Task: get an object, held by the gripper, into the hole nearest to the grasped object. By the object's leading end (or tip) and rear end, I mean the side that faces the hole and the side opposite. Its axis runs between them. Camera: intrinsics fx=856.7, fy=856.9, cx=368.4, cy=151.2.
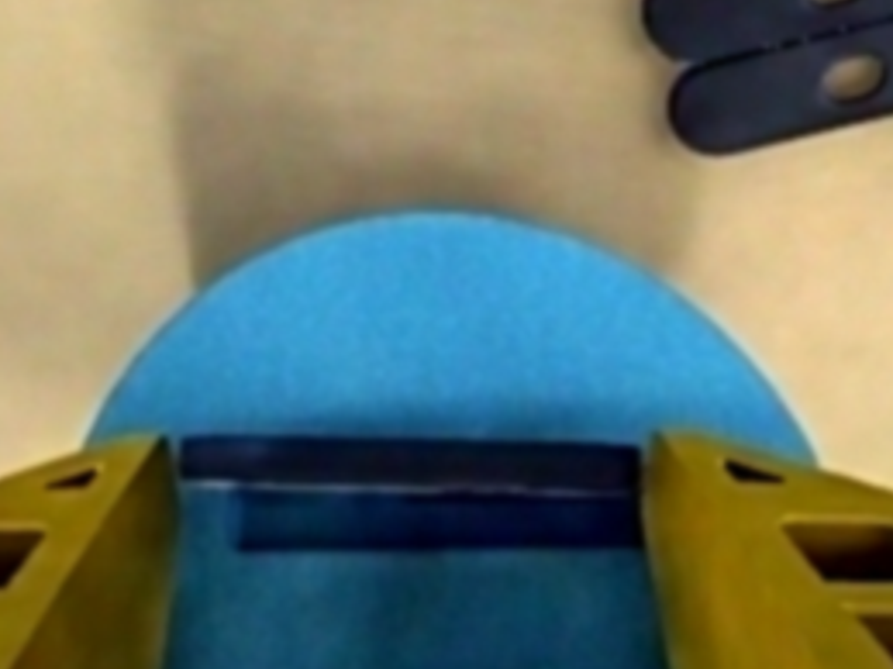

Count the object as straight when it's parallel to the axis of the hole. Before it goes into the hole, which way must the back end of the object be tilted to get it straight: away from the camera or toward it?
The back end must be tilted 21.2° away from the camera.
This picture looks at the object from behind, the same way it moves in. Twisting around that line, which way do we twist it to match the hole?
Counterclockwise.
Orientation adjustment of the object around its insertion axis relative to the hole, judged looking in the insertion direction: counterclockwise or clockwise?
counterclockwise
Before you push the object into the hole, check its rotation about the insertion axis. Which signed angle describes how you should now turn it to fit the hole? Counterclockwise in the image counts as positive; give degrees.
+1.7°
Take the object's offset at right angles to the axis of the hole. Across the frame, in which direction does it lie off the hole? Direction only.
left
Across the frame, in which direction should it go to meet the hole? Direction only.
right
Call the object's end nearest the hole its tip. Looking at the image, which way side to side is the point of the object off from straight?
Left
